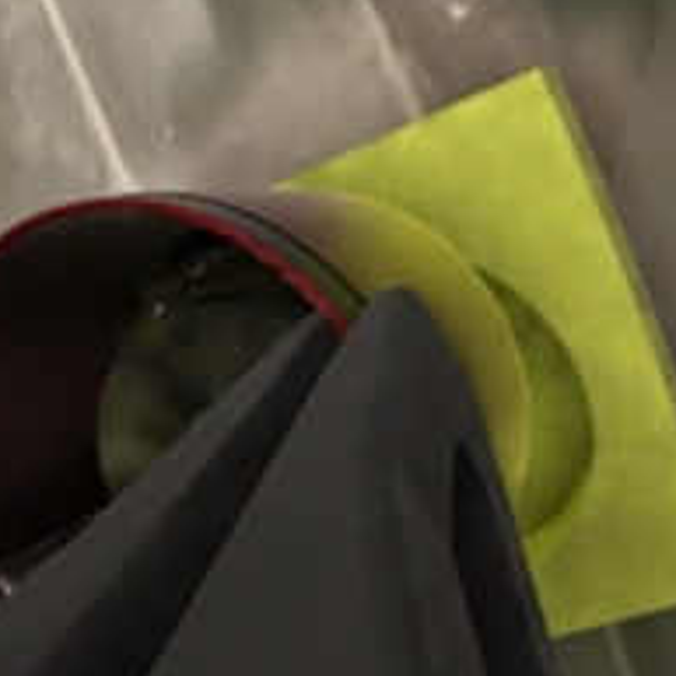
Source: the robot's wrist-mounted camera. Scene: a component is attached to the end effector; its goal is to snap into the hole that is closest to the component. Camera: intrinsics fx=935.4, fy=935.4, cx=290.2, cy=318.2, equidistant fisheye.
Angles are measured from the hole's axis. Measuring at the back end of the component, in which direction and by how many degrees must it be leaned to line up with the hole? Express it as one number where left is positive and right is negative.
-4°
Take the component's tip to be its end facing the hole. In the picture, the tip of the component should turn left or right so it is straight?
left
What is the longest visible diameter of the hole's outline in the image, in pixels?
388 px
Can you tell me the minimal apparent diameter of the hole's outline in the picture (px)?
346 px
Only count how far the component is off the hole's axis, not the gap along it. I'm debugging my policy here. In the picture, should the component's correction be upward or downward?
Downward
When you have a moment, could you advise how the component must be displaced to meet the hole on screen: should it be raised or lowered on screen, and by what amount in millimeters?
Lowered, 12.5 mm
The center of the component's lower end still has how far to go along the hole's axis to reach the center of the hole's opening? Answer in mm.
20.6 mm
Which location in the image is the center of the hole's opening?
[395, 439]
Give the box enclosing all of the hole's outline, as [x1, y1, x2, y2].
[215, 246, 592, 605]
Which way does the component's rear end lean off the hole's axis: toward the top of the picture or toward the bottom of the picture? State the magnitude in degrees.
Up, 8°
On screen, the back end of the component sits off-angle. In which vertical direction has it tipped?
Up
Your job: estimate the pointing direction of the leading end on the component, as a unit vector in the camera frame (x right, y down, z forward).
[0.41, -0.13, 0.90]
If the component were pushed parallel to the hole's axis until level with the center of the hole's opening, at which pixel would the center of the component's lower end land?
[353, 366]
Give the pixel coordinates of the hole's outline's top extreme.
[403, 246]
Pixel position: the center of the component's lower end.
[313, 410]
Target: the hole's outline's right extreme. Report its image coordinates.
[592, 465]
